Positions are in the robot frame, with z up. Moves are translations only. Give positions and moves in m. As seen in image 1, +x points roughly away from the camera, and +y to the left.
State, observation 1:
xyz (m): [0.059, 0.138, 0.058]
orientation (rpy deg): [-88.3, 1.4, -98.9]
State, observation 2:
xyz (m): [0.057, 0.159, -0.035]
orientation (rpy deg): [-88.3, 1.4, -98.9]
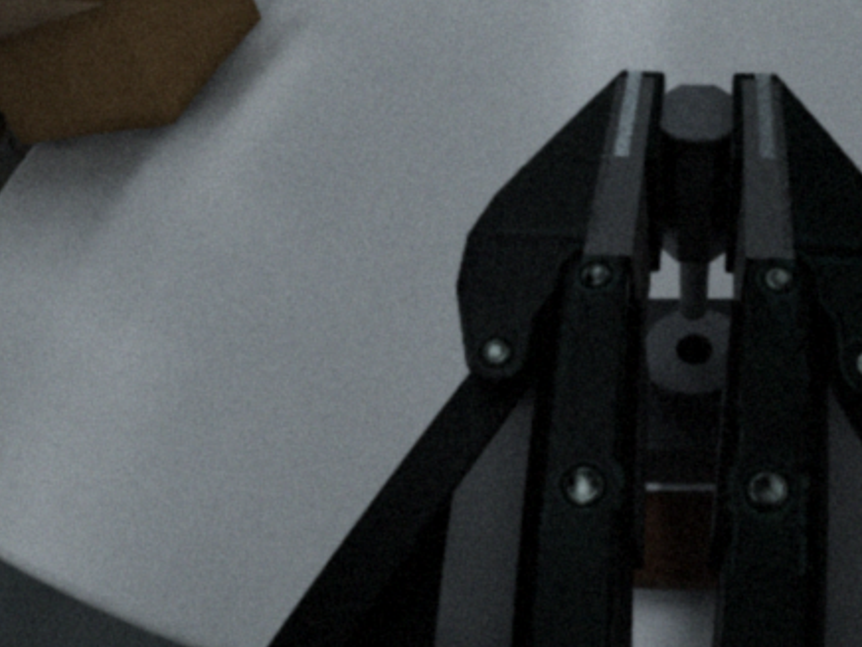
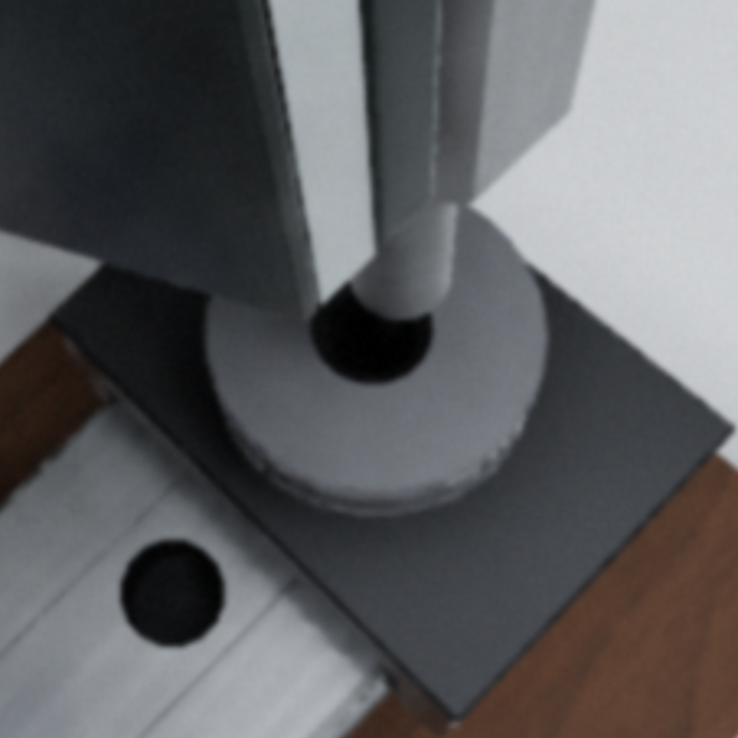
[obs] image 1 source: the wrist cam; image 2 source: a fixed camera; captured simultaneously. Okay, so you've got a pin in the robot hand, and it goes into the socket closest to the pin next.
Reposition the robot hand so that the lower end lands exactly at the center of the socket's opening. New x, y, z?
[0.055, 0.159, -0.048]
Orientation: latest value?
[-88.3, 1.4, -98.9]
